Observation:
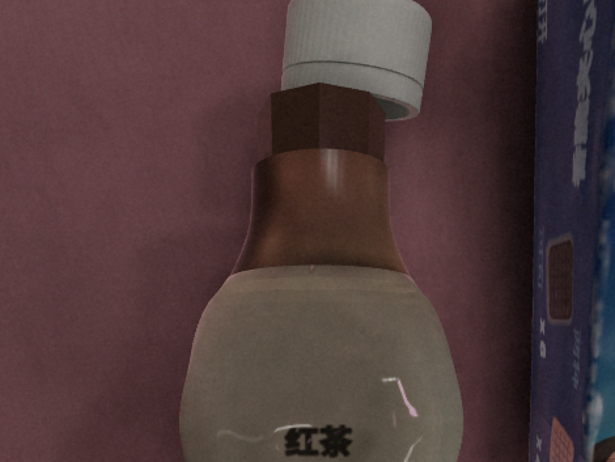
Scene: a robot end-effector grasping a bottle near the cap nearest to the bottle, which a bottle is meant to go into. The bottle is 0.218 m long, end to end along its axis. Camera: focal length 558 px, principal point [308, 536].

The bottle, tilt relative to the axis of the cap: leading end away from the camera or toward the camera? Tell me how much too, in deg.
away, 12°

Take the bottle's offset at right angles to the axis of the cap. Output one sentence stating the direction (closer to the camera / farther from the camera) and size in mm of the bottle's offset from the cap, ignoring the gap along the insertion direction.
The bottle is 16.8 mm closer to the camera.

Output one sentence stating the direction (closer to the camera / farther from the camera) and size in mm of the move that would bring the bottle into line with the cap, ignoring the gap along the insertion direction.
Move it 16.8 mm farther from the camera.

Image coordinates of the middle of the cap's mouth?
[349, 106]

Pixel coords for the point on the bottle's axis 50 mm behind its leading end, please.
[318, 373]

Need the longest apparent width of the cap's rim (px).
121 px

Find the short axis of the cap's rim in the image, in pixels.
25 px

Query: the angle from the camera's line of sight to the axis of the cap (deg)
81°

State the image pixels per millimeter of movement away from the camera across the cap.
0.9

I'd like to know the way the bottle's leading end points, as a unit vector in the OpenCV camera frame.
[0.00, -0.96, -0.28]

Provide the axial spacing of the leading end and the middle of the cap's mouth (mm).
4.5 mm

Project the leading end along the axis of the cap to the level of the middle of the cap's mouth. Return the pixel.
[323, 85]

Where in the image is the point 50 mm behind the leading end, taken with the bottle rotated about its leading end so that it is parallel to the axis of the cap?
[297, 367]
